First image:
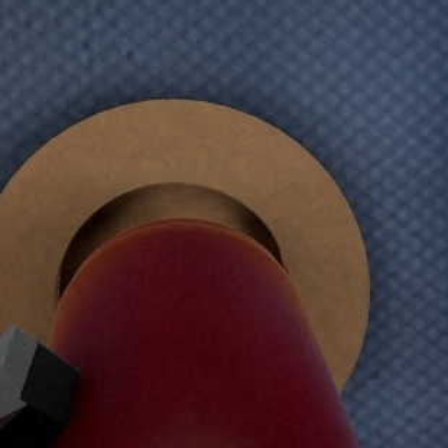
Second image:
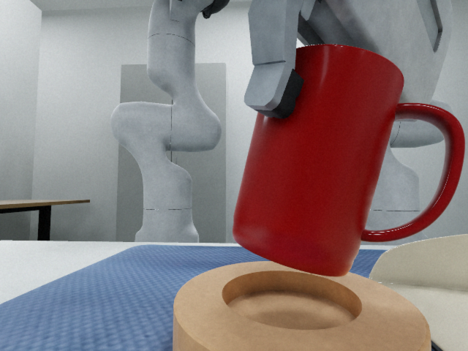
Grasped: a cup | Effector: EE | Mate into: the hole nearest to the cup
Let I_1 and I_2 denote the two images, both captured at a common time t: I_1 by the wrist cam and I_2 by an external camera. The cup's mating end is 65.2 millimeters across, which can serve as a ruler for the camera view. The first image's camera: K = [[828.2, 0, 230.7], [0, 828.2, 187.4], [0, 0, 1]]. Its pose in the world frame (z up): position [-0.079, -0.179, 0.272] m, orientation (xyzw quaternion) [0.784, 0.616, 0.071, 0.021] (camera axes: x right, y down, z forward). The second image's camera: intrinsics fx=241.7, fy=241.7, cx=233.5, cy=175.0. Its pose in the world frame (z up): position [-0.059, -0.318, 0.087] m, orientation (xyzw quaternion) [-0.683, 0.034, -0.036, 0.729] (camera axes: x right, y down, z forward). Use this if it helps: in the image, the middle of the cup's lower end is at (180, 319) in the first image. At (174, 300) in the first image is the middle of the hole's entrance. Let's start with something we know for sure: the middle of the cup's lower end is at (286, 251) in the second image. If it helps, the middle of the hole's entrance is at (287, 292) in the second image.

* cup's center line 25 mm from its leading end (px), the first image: (183, 372)
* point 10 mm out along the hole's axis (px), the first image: (175, 309)
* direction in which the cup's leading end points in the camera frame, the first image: [-0.09, -0.37, 0.93]
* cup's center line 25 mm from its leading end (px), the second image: (298, 206)
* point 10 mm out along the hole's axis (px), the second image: (287, 272)
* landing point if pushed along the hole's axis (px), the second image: (287, 291)
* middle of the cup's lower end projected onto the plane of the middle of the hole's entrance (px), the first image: (178, 299)
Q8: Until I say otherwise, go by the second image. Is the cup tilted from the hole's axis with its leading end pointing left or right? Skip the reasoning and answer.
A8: left
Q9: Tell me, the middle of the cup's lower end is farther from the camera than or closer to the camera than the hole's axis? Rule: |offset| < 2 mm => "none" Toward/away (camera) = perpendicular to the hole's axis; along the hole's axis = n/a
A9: none
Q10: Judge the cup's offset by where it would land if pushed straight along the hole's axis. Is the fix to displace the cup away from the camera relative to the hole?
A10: No
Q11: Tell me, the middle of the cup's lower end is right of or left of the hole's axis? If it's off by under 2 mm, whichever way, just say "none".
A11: none
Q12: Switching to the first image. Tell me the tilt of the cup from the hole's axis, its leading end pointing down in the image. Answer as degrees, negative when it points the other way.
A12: -15
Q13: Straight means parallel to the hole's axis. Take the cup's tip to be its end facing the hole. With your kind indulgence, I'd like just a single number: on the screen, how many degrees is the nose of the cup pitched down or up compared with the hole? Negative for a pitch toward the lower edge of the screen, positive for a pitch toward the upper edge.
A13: +15°
